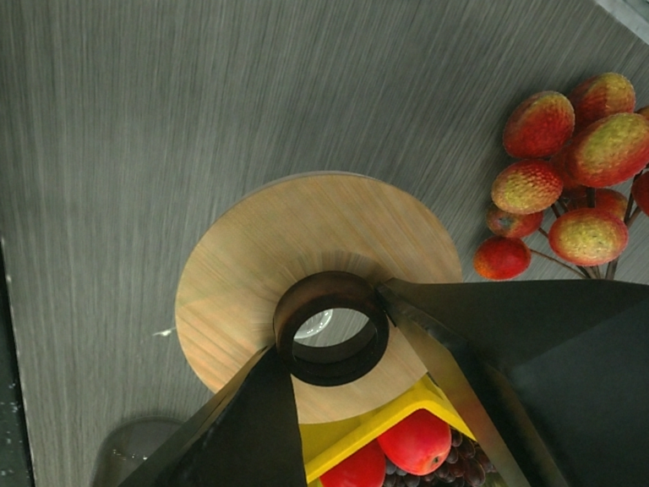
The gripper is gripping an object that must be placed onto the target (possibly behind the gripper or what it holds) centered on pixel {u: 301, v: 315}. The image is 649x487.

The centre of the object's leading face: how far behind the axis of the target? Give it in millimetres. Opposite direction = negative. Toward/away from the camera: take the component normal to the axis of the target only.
-13.3

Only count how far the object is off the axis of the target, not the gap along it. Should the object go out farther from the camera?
Yes

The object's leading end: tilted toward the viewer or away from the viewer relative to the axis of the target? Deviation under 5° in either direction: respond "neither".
Away

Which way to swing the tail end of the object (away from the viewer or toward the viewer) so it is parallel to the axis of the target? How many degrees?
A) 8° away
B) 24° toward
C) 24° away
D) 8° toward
A

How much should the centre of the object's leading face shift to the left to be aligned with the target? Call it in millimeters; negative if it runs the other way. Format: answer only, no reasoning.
12.4

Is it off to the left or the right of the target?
right

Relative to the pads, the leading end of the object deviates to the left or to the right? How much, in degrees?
0°

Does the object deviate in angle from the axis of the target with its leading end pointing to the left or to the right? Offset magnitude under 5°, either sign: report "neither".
neither
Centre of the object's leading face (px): (325, 304)
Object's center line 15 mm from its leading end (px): (330, 325)
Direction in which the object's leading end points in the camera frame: [-0.15, -0.34, 0.93]
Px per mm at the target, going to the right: 1.9
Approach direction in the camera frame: [-0.19, -0.46, 0.87]
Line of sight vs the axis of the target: 43°
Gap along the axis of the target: 11.1 mm
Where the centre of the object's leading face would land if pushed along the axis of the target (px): (320, 290)
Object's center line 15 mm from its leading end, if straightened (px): (332, 328)
